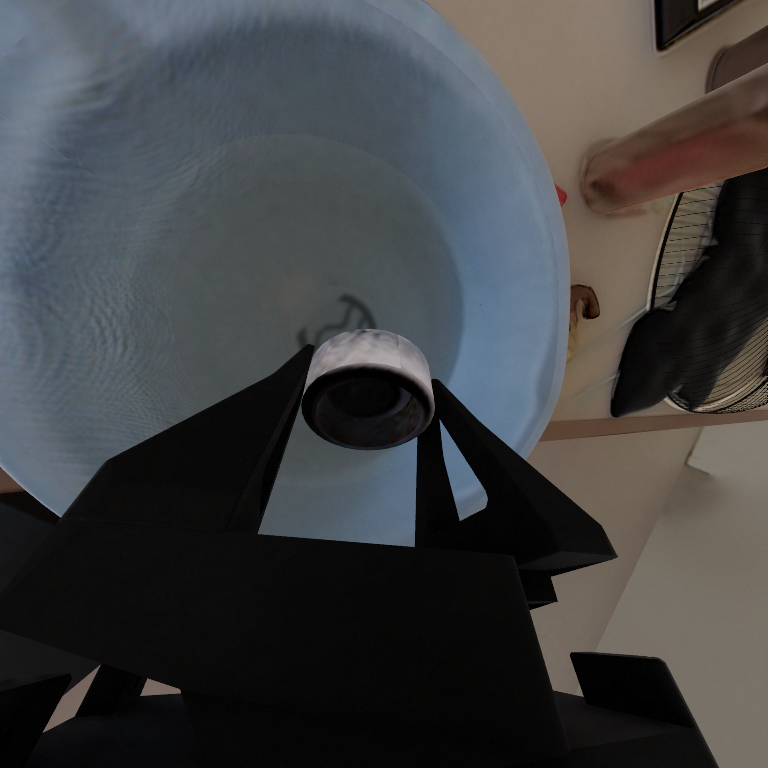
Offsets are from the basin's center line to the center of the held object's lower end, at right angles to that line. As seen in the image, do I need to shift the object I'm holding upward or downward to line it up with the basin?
upward
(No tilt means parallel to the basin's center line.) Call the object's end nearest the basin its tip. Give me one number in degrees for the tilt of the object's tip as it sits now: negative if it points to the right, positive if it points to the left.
-15.0°
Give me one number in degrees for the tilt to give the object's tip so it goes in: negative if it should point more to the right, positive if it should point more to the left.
+15.0°
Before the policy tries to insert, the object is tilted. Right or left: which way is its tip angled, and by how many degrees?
Right, 15.0 degrees
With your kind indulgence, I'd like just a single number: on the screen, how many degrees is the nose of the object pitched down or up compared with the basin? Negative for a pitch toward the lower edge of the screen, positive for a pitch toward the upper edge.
+26.2°
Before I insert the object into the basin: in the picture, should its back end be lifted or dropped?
Lifted
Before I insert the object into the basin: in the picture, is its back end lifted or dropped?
Dropped
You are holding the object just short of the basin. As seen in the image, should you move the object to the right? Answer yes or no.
No
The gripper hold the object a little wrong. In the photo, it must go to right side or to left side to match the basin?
Left side
